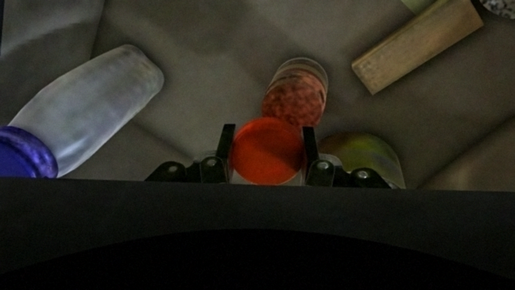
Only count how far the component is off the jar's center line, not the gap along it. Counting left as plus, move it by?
-7.4 mm
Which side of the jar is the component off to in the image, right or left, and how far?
Left, 7.4 mm
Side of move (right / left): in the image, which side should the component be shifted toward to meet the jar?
Right
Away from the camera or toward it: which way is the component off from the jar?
away
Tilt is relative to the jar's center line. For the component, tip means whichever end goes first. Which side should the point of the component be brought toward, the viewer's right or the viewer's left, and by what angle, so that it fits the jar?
The viewer's right, 8°
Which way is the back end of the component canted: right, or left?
It's canted right.
